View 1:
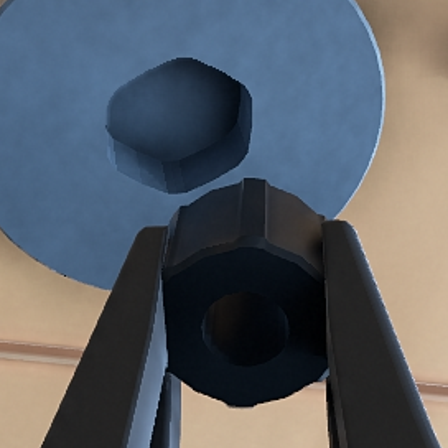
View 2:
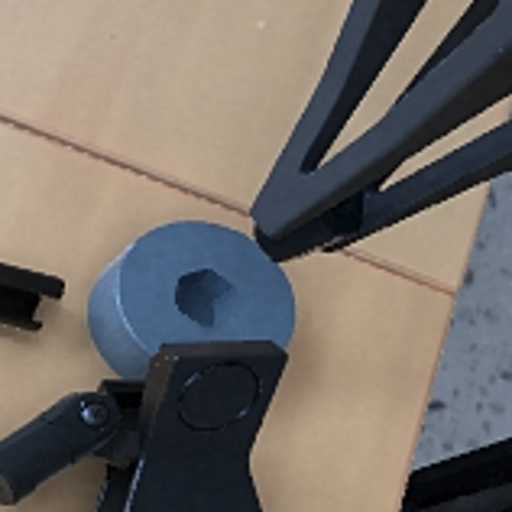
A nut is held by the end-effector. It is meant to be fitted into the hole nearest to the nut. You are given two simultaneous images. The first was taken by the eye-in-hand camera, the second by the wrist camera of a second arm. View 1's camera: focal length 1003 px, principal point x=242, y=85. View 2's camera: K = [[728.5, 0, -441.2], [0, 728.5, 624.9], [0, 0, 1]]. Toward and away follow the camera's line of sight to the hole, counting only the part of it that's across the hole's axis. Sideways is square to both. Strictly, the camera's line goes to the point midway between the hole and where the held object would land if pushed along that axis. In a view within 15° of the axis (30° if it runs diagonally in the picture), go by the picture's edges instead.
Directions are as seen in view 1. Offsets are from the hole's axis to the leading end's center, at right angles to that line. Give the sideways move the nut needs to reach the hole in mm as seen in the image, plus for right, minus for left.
-4.5 mm

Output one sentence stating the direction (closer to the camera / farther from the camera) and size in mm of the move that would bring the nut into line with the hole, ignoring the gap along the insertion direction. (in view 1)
Move it 1.4 mm closer to the camera.

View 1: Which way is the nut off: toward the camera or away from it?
Away from the camera, 1.4 mm.

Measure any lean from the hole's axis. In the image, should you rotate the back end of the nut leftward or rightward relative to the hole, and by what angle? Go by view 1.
Rightward, 10°

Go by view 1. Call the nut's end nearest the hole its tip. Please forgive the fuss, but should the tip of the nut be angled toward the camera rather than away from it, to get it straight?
Yes
